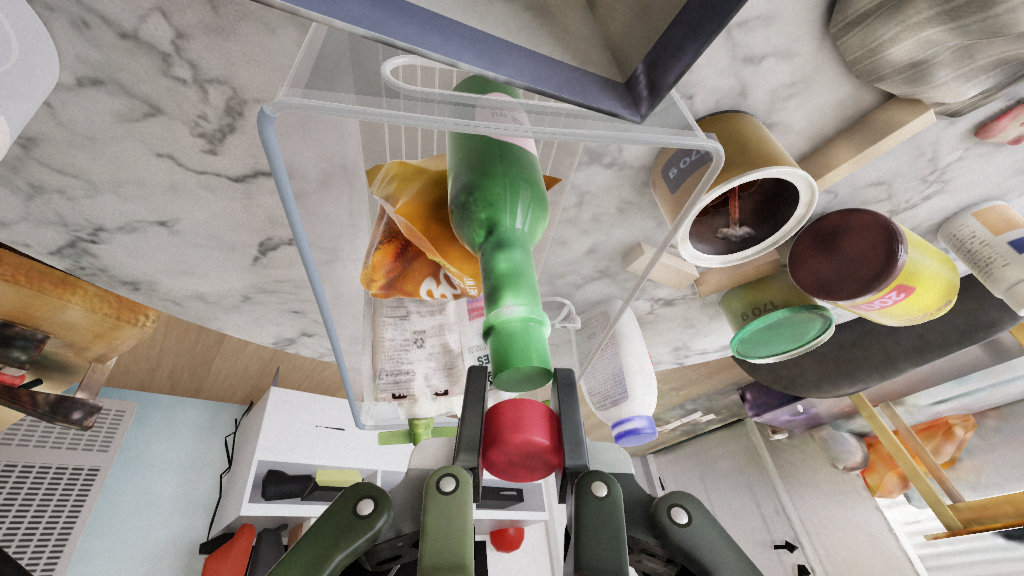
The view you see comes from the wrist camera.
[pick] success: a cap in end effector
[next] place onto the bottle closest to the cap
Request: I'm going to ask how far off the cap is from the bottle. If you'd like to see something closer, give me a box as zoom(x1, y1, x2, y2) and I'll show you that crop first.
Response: zoom(420, 350, 570, 500)
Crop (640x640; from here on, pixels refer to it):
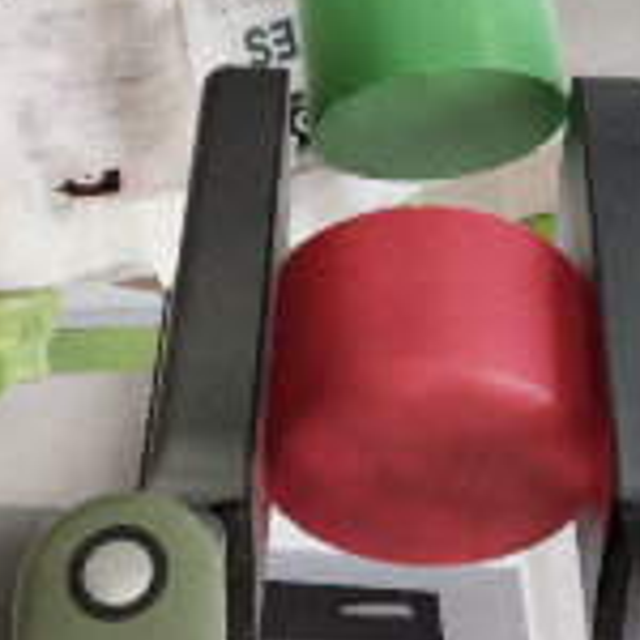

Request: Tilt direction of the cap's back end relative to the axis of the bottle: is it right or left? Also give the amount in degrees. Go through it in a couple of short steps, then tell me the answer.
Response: Leading end at (428, 308)
10 mm back along its center line: (425, 428)
If it were straight, that would be at (445, 445)
The difference has a component of 17.1 px left
At about 14.08 px/mm, that's 17.1 / 14.08 = 1.2 mm
Its back end leans asin(1.2 / 10) = 7° that way, so its leading end points right
Final answer: 7° left

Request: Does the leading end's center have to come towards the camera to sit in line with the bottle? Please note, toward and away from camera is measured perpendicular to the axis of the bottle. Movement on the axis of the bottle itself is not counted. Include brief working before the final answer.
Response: Leading end at (428, 308), bottle at (439, 129)
Gap along the axis ≈ 15.3 mm
Pushed straight on, it lands at (404, 121)
Its miss has a component of 12.3 px towards the camera
Scale that way ≈ 5.3 px/mm
Offset = 12.3 / 5.3 = 2.3 mm
Final answer: No

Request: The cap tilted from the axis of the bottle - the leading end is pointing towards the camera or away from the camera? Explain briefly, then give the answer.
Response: If it were straight, the cap would be seen about 71° from end-on
It's seen about 53° from end-on
Its back end leans 71 - 53 = 18° towards the camera, so its leading end points away from the camera
Final answer: Away
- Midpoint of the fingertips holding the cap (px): (429, 150)
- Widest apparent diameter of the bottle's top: 261 px
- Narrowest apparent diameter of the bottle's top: 111 px
